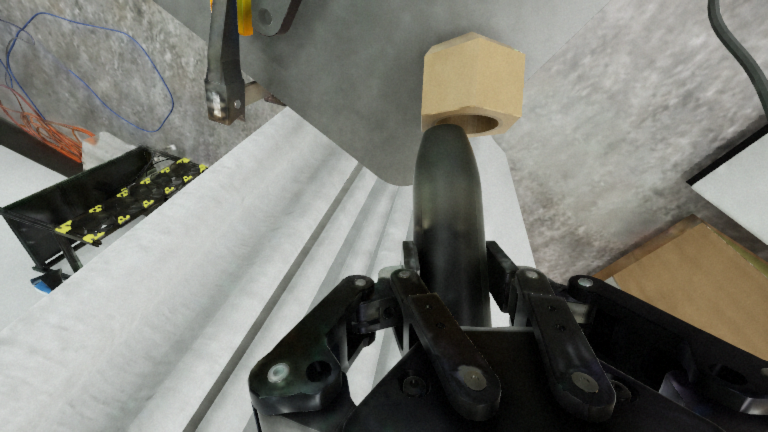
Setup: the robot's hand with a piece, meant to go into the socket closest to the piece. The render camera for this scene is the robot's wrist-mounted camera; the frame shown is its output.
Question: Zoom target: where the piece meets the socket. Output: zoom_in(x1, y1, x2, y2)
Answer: zoom_in(330, 100, 600, 370)
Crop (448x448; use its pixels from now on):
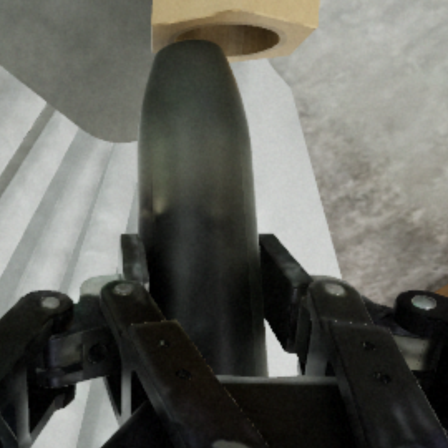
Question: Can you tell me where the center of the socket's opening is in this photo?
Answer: (225, 42)
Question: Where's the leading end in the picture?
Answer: (188, 54)
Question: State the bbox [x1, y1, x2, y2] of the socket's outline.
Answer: [174, 24, 279, 56]
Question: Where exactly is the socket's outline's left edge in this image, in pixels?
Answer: (174, 42)
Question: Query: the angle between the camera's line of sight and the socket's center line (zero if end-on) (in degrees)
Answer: 73°
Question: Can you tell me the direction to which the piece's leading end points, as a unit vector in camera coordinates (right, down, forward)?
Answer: [0.00, -0.98, 0.21]
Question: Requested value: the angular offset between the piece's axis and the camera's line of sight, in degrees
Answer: 62°
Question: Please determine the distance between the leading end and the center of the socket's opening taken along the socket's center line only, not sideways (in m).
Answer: 0.0052 m
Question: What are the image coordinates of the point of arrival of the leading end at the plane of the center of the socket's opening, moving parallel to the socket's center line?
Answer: (189, 40)
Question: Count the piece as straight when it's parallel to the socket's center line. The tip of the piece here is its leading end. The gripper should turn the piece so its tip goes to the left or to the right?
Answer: So the tip goes to the right.
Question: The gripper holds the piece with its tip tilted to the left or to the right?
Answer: The tip is tilted to the left.
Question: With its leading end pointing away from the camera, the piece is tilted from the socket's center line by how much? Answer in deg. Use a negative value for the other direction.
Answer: 12
